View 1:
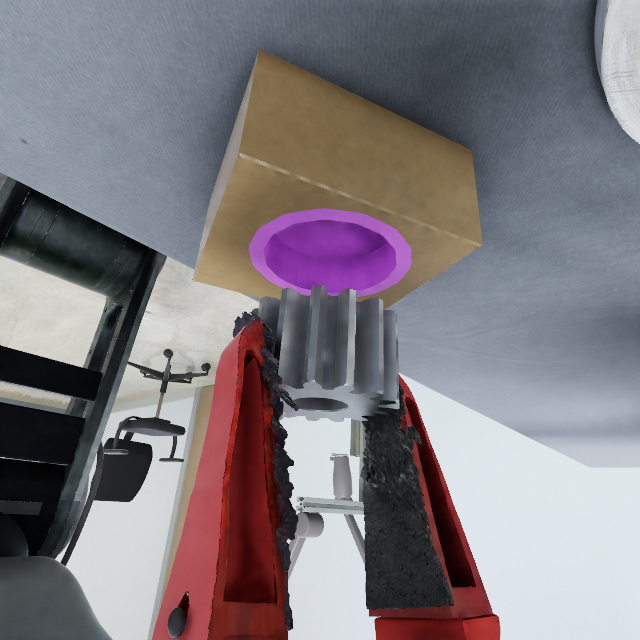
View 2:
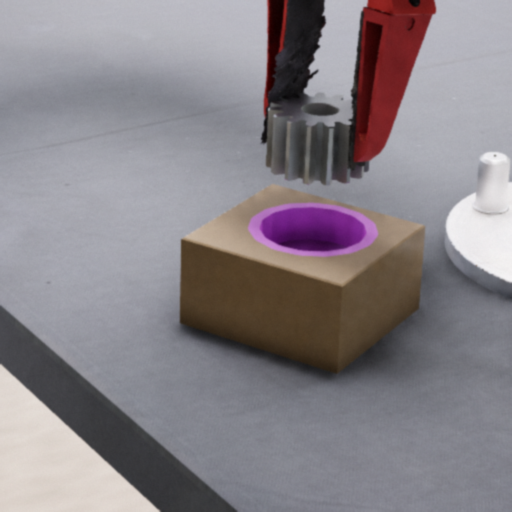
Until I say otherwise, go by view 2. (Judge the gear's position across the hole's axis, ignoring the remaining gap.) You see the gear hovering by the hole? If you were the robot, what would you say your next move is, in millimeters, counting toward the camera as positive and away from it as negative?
+7.1 mm

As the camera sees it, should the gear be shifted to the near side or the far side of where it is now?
the near side

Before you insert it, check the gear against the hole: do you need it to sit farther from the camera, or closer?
Closer
